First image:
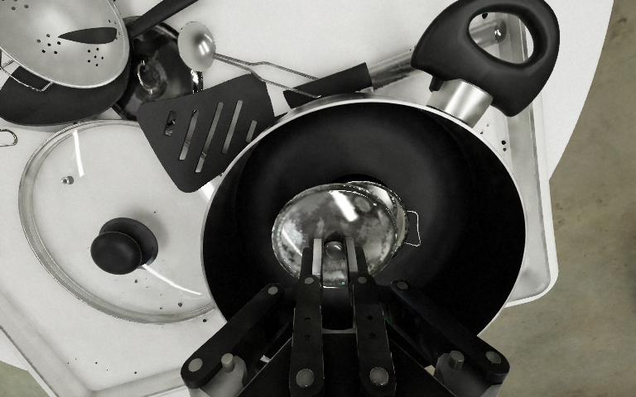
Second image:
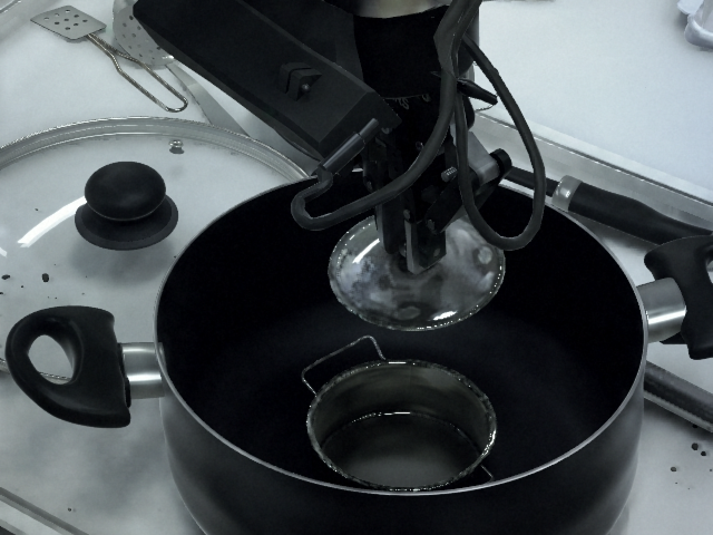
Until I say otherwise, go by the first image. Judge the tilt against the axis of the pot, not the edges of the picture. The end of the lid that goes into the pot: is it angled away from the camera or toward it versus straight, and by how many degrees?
Toward the camera, 6°
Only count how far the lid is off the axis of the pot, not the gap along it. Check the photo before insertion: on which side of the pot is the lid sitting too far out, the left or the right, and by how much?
The left, 16.4 mm
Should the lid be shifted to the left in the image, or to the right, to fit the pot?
It should be shifted to the right.
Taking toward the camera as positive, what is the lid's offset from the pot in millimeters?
29.5 mm
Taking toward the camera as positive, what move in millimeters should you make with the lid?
-29.5 mm
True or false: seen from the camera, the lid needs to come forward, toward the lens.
False
